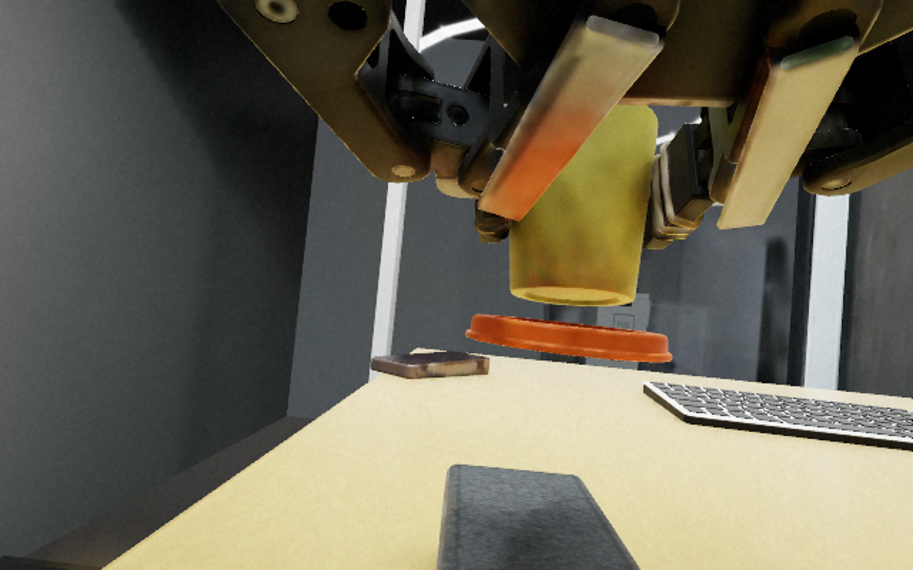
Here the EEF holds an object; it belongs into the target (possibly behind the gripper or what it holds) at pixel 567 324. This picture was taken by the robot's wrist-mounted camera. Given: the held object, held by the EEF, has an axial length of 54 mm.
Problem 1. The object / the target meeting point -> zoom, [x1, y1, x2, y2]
[420, 70, 750, 400]
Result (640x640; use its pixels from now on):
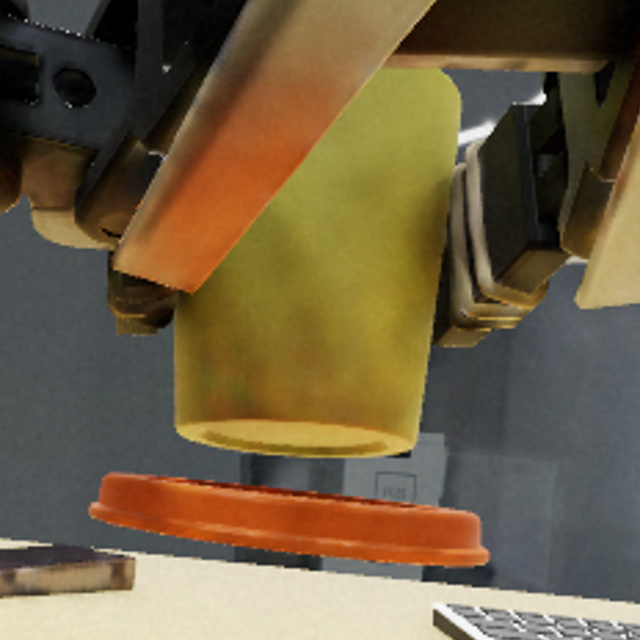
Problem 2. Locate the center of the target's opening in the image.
[285, 493]
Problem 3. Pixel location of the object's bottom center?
[292, 441]
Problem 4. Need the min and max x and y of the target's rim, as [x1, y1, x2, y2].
[142, 478, 439, 509]
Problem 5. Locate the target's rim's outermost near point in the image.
[284, 497]
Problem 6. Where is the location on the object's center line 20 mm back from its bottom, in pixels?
[300, 315]
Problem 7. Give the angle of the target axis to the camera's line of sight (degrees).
89°
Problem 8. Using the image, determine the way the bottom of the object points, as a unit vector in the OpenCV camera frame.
[-0.10, 0.98, -0.16]
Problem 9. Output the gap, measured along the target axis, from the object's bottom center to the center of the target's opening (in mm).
7.7 mm
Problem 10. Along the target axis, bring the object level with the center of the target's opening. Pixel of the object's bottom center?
[288, 490]
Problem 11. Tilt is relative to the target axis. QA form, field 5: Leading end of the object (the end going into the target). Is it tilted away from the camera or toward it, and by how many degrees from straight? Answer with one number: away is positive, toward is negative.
-7°
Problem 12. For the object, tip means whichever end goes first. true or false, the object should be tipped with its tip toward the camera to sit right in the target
false
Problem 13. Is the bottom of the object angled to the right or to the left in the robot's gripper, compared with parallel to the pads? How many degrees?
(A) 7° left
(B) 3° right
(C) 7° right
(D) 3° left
D
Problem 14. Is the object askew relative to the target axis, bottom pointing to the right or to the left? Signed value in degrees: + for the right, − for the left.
1
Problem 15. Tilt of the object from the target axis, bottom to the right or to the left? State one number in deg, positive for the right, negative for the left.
1
